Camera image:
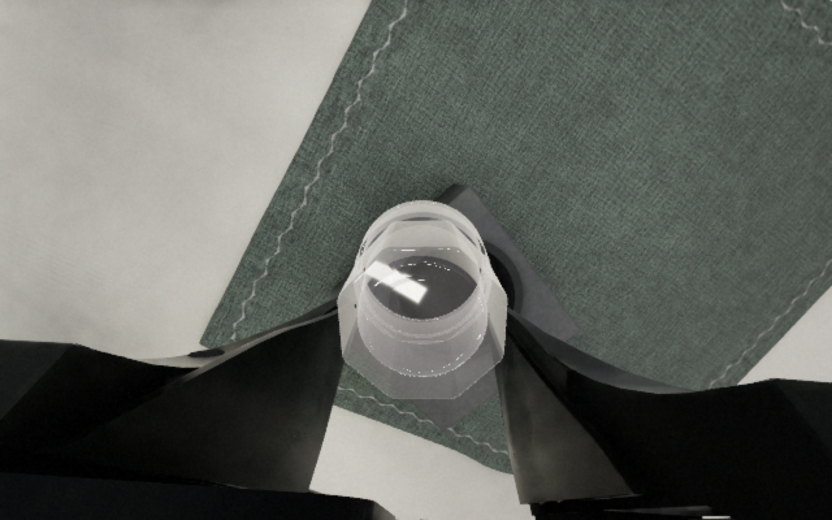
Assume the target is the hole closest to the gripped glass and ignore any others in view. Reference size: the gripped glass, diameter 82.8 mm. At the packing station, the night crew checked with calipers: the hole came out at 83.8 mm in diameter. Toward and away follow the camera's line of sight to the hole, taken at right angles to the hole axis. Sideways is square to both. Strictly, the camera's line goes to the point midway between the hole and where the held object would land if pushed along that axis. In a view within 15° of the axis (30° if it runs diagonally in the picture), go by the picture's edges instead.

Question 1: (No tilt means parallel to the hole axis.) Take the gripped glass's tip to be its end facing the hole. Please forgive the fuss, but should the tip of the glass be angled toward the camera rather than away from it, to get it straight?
Yes
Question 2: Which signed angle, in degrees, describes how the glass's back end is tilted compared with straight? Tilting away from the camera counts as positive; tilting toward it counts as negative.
-2.7°
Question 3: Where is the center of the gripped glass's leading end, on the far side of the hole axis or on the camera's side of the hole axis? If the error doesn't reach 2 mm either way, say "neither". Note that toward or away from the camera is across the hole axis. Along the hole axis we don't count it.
camera's side
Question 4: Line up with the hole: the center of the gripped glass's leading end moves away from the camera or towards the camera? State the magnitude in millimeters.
away, 38.2 mm
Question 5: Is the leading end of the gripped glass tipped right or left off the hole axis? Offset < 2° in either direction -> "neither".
right
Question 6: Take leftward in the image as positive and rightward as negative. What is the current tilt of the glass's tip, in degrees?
-4.7°
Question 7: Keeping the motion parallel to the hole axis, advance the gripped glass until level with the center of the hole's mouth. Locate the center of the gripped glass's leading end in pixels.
(421, 262)
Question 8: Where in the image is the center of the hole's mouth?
(457, 303)
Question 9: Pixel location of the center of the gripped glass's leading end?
(422, 264)
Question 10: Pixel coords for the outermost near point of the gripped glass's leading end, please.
(395, 206)
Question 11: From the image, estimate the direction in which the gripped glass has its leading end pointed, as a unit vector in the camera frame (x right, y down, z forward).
[0.02, -0.26, 0.97]
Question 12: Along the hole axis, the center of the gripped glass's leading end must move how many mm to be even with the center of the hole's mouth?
4.9 mm
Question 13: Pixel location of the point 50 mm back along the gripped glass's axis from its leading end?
(422, 291)
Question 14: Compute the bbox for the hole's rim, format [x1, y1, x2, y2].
[398, 245, 514, 355]
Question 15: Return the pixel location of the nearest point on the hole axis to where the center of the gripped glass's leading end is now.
(458, 305)
